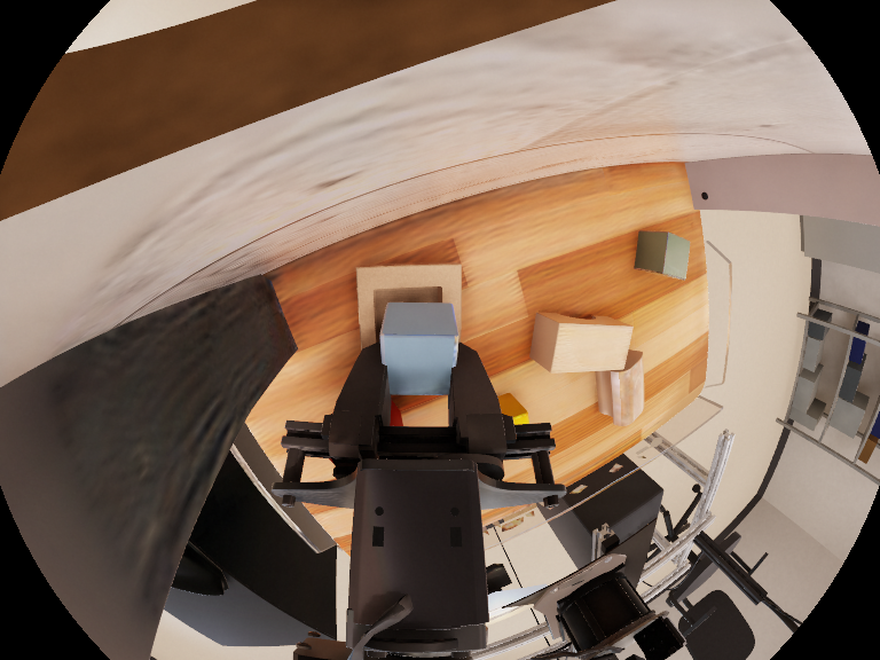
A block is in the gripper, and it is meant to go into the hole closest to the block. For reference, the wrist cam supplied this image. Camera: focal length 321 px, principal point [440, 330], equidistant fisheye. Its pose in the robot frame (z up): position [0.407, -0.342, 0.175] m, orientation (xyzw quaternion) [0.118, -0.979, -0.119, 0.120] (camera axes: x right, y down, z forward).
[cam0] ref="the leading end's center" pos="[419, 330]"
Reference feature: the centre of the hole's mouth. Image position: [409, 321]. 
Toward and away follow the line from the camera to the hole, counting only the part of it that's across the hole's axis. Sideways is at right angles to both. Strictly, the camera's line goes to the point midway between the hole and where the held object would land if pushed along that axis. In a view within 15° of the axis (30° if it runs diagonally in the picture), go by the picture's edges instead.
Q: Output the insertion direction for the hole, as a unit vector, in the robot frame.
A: [0.00, 0.00, -1.00]
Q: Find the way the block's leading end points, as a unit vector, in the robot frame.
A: [-0.08, -0.28, -0.96]
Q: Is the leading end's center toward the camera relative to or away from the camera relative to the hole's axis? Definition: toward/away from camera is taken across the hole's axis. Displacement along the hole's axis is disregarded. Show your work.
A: Leading end at [419, 330], hole at [409, 321]
Gap along the axis ≈ 15.0 mm
Pushed straight in, it lands at [415, 322]
Its miss has a component of 4.1 px away from the camera
Scale that way ≈ 1.89 px/mm
Offset = 4.1 / 1.89 = 2.2 mm
=> Away
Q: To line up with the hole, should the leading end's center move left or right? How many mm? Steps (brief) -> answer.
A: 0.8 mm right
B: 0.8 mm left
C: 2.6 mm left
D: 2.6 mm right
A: Leading end at [419, 330], hole at [409, 321]
Gap along the axis ≈ 15.0 mm
Pushed straight in, it lands at [415, 322]
Its miss has a component of 5.0 px right
Scale that way ≈ 1.96 px/mm
Offset = 5.0 / 1.96 = 2.6 mm
=> C
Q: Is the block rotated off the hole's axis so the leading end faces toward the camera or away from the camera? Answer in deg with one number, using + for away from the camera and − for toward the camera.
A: -9
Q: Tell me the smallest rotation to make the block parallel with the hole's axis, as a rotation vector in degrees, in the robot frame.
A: [16, -5, 0]
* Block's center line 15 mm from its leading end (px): [419, 347]
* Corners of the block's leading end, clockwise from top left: [387, 301], [453, 302], [449, 356], [389, 356]
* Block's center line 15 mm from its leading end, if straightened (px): [424, 339]
